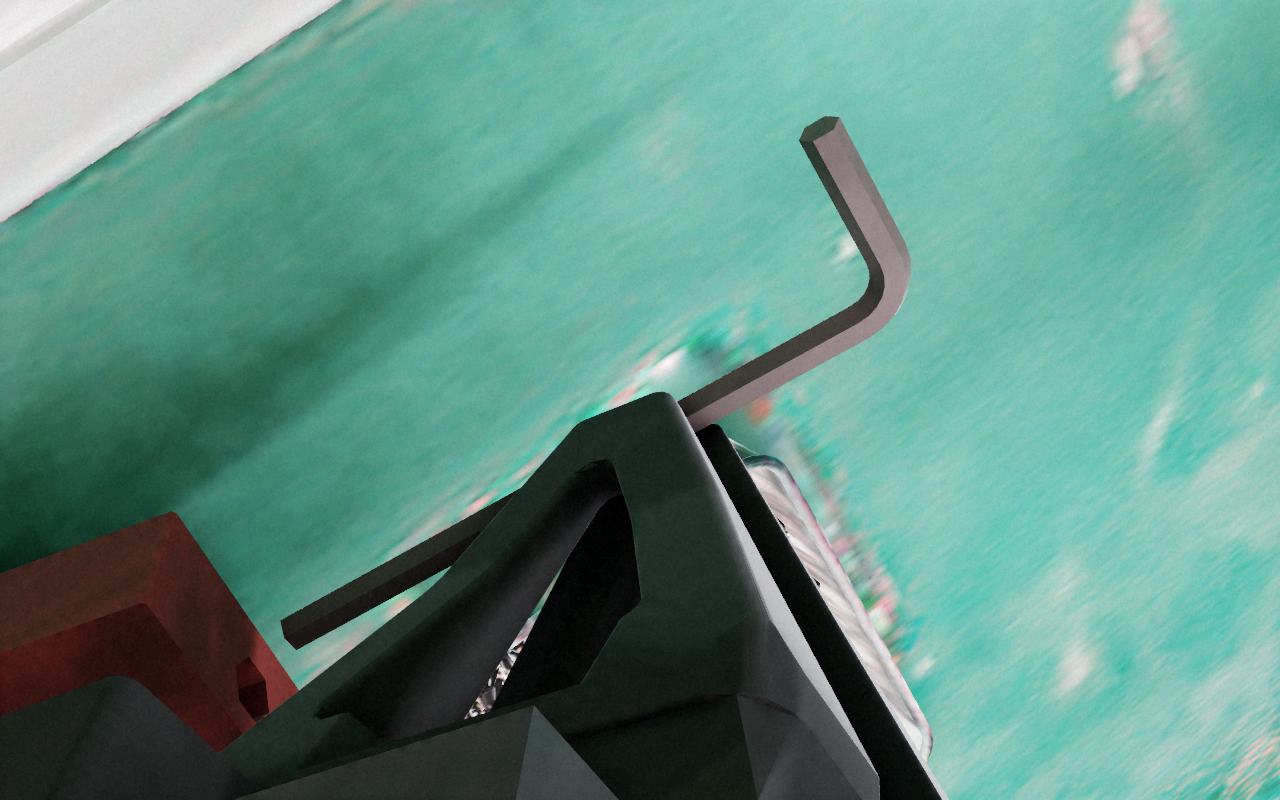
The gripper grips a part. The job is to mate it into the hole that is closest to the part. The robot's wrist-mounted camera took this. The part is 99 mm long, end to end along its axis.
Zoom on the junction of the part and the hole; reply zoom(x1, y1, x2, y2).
zoom(70, 390, 470, 790)
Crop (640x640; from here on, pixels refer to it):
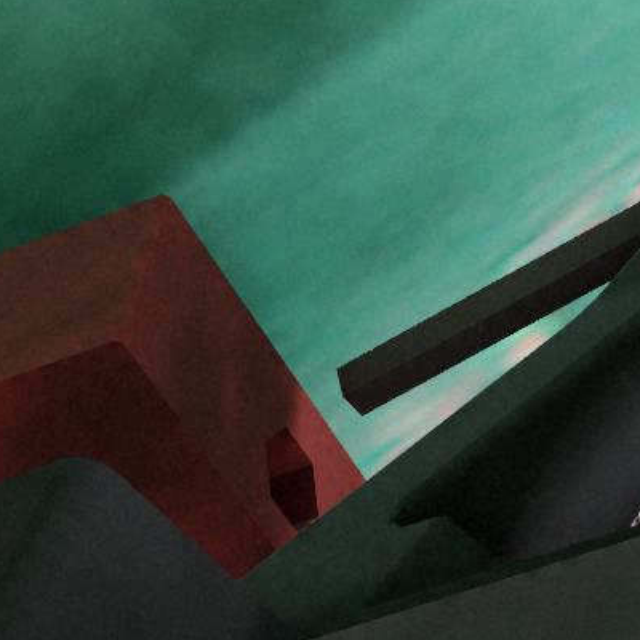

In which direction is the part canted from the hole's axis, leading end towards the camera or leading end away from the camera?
Away

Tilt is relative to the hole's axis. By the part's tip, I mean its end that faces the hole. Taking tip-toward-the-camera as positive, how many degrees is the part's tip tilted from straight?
-6 degrees

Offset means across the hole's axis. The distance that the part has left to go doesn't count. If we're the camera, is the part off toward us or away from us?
away from us

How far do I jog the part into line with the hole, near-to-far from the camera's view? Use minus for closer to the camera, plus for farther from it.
-2.1 mm

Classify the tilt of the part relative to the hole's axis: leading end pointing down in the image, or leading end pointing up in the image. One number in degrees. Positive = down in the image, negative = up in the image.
9

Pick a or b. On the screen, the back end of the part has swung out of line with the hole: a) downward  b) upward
b

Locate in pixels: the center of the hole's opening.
x=292, y=479

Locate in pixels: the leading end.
x=355, y=388

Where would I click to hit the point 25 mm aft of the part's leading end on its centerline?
x=594, y=257

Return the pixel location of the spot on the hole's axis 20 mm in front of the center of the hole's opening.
x=504, y=406

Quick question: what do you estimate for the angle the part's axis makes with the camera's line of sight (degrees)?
62°

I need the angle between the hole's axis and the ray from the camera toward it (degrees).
65°

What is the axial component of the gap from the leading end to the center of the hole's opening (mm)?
7.0 mm

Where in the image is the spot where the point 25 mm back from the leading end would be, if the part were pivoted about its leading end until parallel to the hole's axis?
x=619, y=296

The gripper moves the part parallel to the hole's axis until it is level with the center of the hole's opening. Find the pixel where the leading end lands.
x=282, y=414

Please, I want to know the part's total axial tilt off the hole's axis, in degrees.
10°
